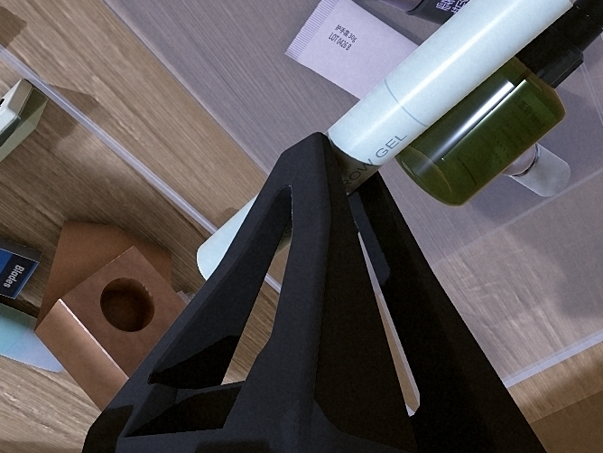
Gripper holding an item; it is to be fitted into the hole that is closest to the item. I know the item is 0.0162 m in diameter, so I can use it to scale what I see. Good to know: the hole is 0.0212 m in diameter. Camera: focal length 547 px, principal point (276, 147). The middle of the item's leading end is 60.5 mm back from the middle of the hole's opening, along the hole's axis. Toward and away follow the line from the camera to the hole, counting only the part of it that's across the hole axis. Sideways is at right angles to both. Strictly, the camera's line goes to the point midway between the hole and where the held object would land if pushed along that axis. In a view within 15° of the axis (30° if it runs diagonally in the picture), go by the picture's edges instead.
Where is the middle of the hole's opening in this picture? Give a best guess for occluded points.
(128, 303)
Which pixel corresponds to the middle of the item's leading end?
(218, 267)
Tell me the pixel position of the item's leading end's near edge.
(206, 282)
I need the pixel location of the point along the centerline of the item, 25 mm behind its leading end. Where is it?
(273, 219)
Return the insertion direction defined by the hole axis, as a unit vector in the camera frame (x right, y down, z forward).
[-0.56, 0.60, 0.57]
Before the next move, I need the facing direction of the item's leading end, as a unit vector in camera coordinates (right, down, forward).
[-0.64, 0.62, 0.46]
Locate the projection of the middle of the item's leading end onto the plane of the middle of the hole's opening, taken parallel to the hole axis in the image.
(133, 348)
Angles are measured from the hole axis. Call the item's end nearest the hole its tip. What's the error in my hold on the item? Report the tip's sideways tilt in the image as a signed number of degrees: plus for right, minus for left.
-2.3°
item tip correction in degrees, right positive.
2.3
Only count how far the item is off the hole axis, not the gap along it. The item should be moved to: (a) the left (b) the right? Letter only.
a
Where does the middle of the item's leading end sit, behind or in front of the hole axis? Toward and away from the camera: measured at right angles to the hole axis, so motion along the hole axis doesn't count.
in front
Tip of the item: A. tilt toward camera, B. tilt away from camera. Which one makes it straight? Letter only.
B
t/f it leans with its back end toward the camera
false
